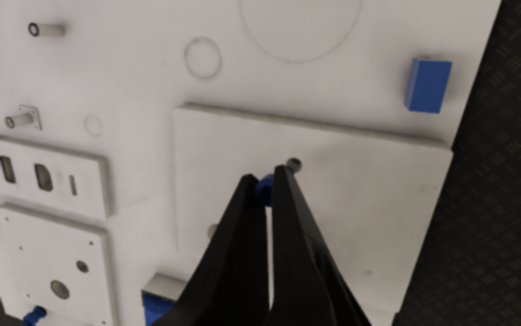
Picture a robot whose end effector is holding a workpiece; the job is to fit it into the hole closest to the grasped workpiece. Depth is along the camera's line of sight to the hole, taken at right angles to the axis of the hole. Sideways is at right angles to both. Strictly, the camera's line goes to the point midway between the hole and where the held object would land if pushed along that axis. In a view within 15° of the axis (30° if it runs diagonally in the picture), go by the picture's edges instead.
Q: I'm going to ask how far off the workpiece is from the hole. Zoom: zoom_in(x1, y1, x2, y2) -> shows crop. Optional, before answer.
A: zoom_in(220, 130, 330, 240)
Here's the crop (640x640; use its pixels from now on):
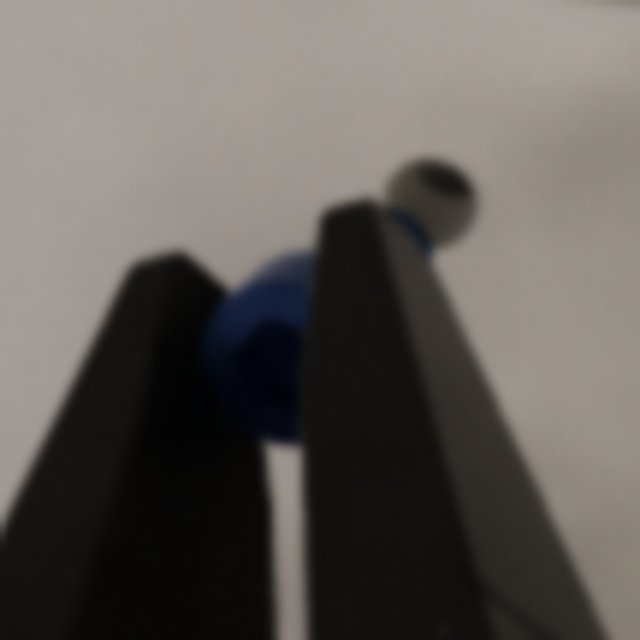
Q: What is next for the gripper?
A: Swing the workpiece's rear end 5° right and 3° farther from the camera, pivoting on its leading end. Shift the workpiece 1.5 mm right and 2.7 mm farther from the camera. Then push it straight in.
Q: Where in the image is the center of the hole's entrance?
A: (429, 204)
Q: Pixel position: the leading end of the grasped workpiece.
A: (386, 251)
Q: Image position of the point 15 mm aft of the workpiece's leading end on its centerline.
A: (335, 308)
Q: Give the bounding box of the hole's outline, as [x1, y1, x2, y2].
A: [383, 160, 476, 247]
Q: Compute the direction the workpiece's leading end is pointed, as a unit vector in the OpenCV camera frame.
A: [0.34, -0.27, 0.90]
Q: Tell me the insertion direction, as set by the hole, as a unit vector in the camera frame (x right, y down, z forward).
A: [0.28, -0.35, 0.89]
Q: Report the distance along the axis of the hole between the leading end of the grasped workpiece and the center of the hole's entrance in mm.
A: 19.4 mm
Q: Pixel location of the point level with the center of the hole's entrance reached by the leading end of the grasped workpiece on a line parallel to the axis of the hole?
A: (428, 174)
